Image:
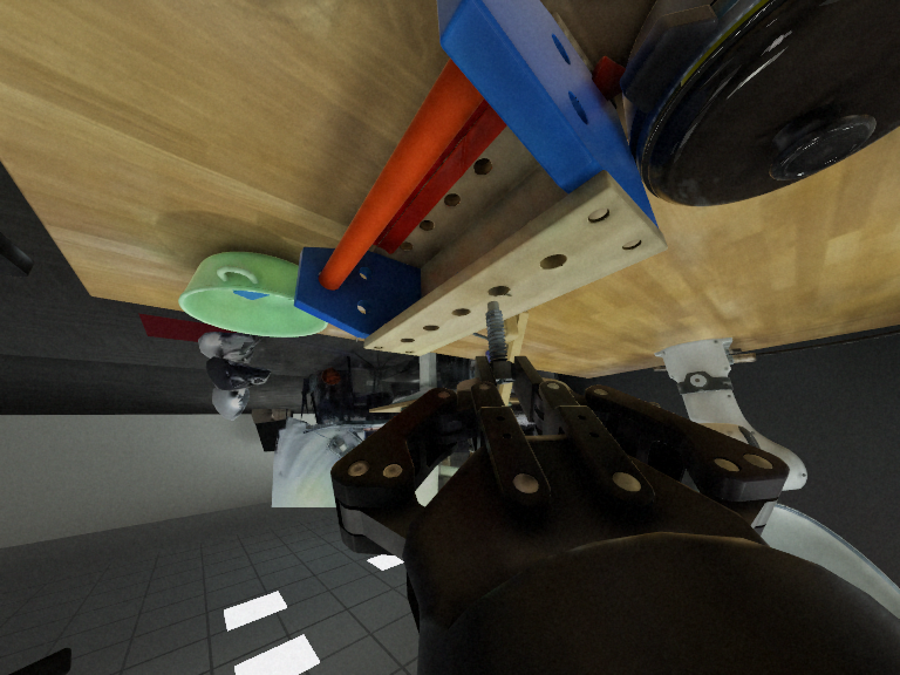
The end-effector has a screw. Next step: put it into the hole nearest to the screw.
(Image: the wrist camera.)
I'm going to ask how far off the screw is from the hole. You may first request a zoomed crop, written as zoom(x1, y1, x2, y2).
zoom(430, 260, 550, 380)
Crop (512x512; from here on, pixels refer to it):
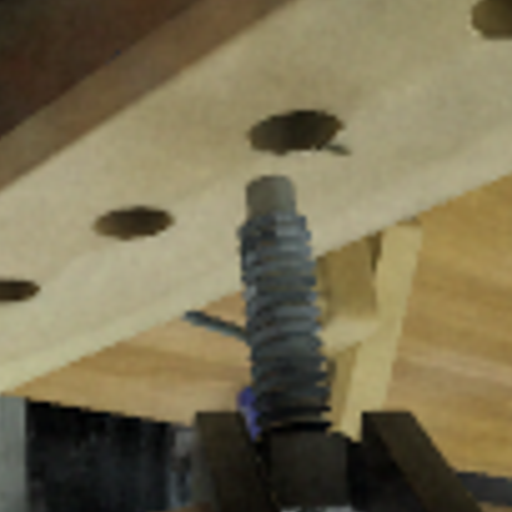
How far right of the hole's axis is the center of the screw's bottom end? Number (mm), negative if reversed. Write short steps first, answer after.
Leading end at (269, 183), hole at (294, 134)
Gap along the axis ≈ 8.9 mm
Pushed straight in, it lands at (263, 131)
Its miss has a component of 30.8 px left
Scale that way ≈ 6.59 px/mm
Offset = 30.8 / 6.59 = 4.7 mm
Final answer: -4.7
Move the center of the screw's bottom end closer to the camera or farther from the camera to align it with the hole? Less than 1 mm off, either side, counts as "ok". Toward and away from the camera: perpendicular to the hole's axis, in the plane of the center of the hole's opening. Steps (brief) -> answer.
Leading end at (269, 183), hole at (294, 134)
Gap along the axis ≈ 8.9 mm
Pushed straight in, it lands at (263, 131)
Its miss has a component of 6.8 px closer to the camera
Scale that way ≈ 2.97 px/mm
Offset = 6.8 / 2.97 = 2.3 mm
Final answer: Farther
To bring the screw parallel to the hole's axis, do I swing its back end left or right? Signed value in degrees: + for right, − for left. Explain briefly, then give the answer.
Leading end at (269, 183)
30 mm back along its center line: (288, 373)
If it were straight, that would be at (290, 373)
The difference has a component of 2.4 px left
At about 7.07 px/mm, that's 2.4 / 7.07 = 0.3 mm
Its back end leans asin(0.3 / 30) = 1° that way, so its leading end points right
Final answer: 1
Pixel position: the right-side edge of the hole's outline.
(341, 127)
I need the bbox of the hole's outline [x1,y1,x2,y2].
[247, 111, 341, 155]
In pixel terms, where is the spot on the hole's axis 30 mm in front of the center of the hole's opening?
(316, 316)
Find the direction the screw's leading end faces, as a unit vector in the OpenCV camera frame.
[-0.04, -0.94, 0.33]
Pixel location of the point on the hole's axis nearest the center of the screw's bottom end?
(300, 185)
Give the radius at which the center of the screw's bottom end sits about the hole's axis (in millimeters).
5.2 mm
